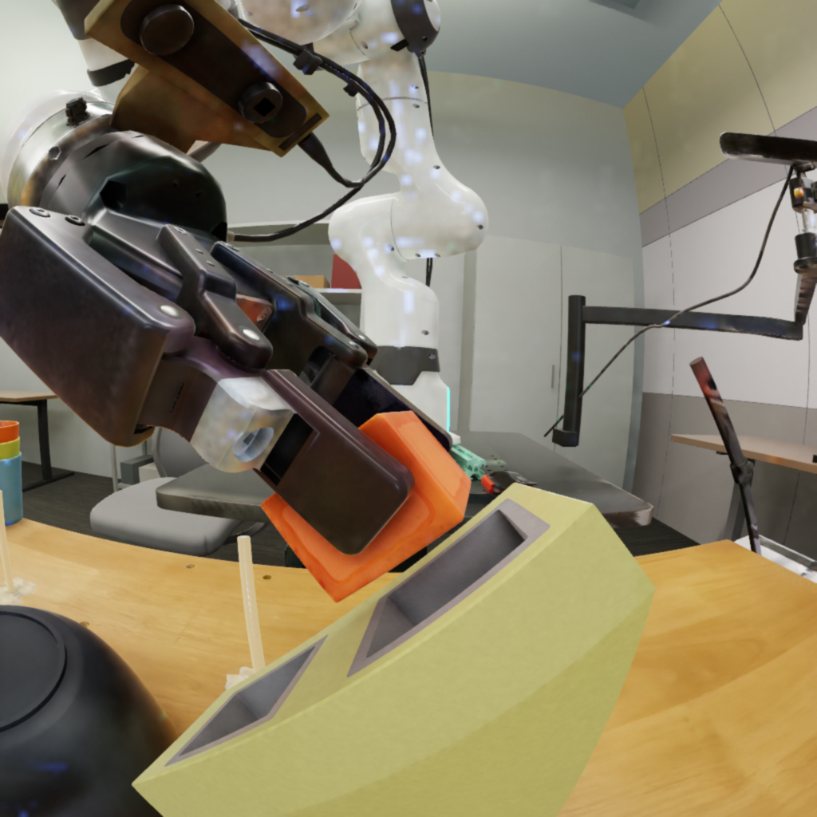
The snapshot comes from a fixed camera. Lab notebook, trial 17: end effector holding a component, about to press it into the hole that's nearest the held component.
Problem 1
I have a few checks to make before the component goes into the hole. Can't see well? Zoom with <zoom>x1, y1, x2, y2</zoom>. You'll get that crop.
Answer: <zoom>250, 410, 580, 740</zoom>
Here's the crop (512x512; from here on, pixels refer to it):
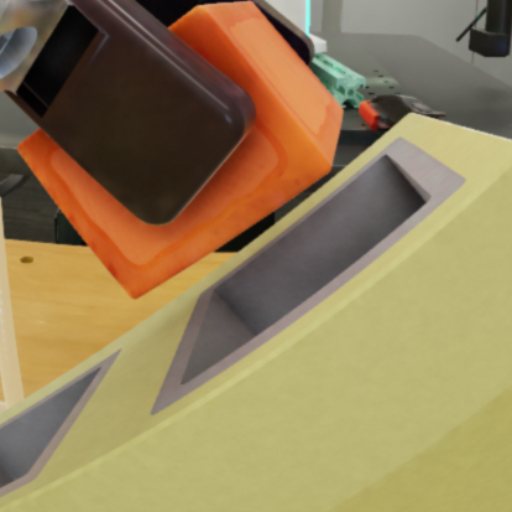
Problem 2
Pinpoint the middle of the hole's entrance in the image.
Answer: (301, 254)
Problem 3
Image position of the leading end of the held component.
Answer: (251, 199)
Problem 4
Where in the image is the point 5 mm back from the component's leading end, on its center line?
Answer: (232, 176)
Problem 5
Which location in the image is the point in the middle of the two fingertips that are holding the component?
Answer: (262, 129)
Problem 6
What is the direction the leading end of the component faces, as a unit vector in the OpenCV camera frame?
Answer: [0.62, 0.78, -0.10]
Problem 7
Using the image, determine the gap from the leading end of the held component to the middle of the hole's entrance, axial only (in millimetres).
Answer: 11.1 mm
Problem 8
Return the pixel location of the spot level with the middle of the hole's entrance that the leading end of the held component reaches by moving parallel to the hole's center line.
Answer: (293, 249)
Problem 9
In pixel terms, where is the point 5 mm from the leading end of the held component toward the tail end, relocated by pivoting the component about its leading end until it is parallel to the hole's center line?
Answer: (231, 176)
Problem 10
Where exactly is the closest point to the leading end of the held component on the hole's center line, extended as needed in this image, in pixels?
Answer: (256, 202)
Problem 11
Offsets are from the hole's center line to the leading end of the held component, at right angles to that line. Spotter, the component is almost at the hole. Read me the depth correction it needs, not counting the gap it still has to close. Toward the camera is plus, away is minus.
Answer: +7.2 mm
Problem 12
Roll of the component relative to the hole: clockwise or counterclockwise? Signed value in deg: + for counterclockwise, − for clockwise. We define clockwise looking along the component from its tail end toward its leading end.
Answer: -11
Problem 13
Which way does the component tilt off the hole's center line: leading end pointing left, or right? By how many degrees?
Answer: Left, 1 degree
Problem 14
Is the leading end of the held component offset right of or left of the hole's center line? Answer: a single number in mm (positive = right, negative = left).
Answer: -0.4
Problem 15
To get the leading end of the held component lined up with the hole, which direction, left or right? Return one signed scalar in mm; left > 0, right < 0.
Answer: -0.4
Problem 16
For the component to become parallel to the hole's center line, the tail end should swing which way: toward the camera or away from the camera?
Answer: Away
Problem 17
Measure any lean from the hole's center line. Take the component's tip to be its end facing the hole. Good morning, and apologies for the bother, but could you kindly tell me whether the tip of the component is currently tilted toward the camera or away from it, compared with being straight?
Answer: Away
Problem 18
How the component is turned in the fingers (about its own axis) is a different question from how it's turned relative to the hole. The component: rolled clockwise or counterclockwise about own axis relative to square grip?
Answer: Counterclockwise
